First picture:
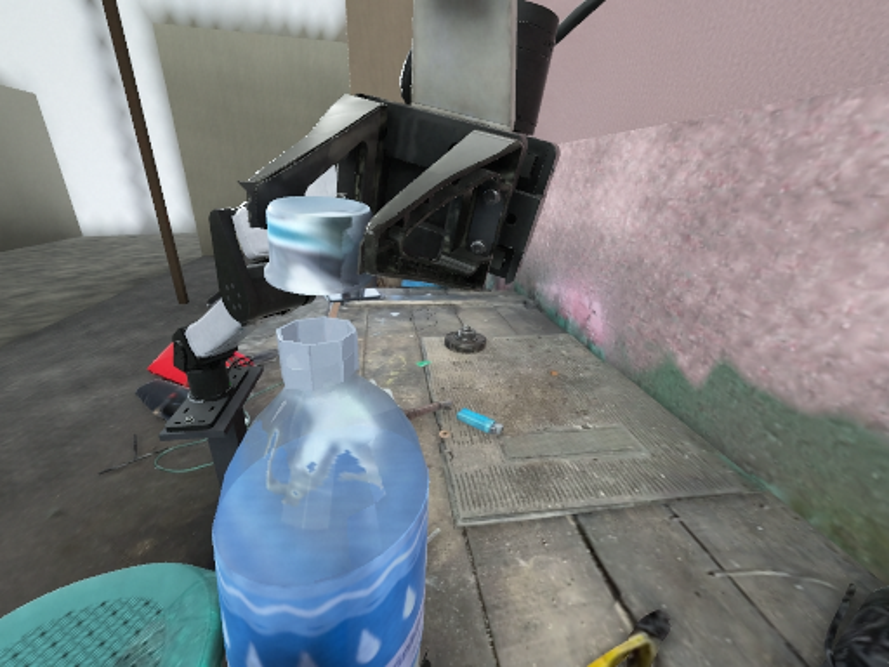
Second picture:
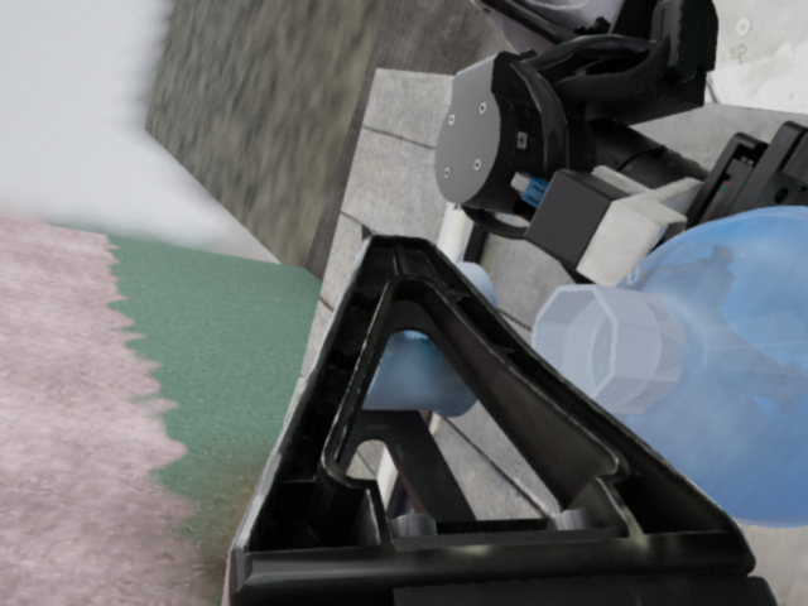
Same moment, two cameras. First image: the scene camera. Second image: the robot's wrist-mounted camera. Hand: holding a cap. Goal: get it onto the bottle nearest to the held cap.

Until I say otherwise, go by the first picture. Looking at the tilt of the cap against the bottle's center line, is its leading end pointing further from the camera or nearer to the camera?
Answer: Further

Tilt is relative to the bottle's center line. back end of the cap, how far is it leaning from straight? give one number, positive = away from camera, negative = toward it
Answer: -8°

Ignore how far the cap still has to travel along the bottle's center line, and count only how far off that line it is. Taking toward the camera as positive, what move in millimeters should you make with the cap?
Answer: -9.1 mm

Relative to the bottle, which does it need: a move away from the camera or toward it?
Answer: away
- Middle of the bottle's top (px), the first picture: [316, 329]
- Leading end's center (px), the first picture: [320, 273]
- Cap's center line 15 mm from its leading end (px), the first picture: [317, 226]
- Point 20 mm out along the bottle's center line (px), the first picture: [310, 275]
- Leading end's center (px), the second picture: [457, 339]
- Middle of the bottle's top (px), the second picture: [570, 345]
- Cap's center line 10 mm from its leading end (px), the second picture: [414, 334]
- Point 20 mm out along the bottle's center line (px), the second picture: [495, 334]
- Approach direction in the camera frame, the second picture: [0.87, 0.13, 0.48]
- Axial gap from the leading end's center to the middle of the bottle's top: 22.7 mm
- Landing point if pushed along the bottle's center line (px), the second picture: [541, 350]
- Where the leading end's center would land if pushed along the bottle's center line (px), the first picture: [326, 337]

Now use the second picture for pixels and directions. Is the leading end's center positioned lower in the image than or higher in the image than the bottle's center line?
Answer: Lower

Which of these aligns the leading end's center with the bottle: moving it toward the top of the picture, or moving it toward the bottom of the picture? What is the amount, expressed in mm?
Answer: Up, 2.0 mm
